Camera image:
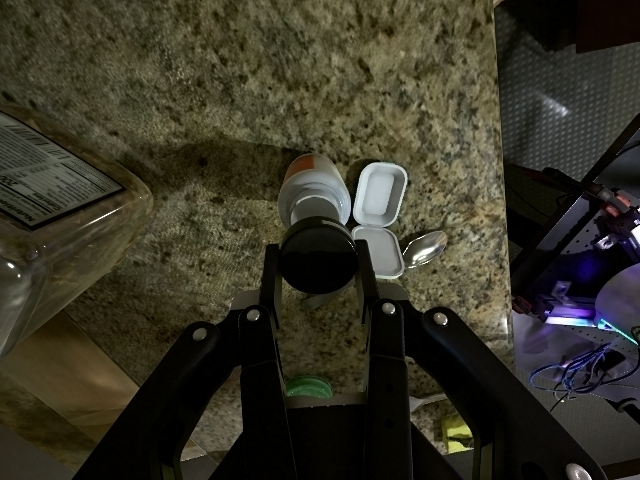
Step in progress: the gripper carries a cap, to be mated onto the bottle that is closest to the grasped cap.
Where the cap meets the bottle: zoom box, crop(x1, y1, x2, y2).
crop(260, 140, 400, 280)
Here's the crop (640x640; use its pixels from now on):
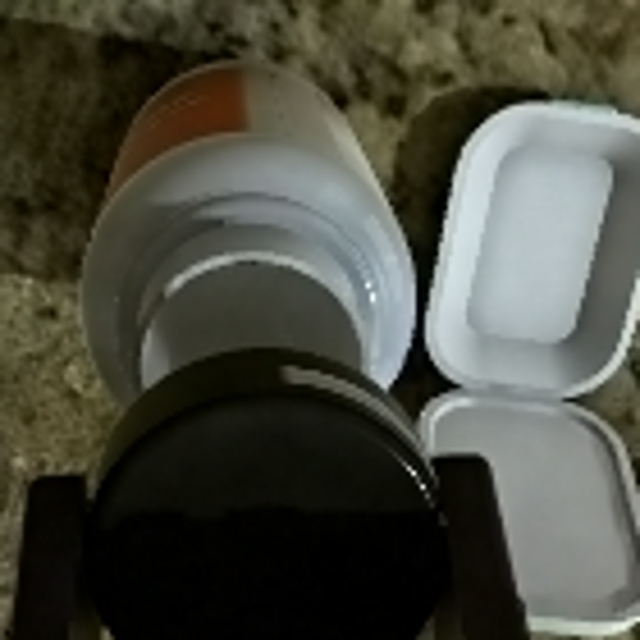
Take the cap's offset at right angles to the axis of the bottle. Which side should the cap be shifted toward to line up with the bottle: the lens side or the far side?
the lens side
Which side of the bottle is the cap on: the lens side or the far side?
the far side
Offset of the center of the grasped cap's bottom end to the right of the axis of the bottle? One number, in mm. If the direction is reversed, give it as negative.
0.4
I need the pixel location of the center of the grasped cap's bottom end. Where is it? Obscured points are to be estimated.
(264, 502)
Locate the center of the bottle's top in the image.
(252, 368)
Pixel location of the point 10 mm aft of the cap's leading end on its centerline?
(266, 546)
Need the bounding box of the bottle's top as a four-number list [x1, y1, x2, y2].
[131, 251, 371, 475]
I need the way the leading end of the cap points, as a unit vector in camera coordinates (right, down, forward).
[-0.04, -0.46, 0.89]
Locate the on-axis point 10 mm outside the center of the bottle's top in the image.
(253, 397)
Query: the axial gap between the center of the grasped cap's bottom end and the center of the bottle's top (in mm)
21.8 mm
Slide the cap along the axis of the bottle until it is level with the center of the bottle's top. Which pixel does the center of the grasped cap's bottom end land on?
(258, 426)
